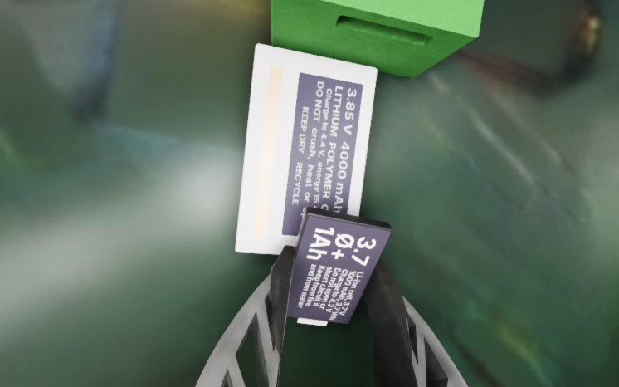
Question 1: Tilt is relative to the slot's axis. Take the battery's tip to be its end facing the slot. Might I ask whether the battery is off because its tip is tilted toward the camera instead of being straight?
Yes
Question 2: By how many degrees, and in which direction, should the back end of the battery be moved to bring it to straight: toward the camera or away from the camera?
19°, toward the camera
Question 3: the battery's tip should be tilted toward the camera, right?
no
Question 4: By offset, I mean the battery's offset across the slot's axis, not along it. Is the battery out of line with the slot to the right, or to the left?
left
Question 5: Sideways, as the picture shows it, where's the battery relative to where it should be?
Too far left
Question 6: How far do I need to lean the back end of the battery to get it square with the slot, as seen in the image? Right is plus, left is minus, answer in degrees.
12°
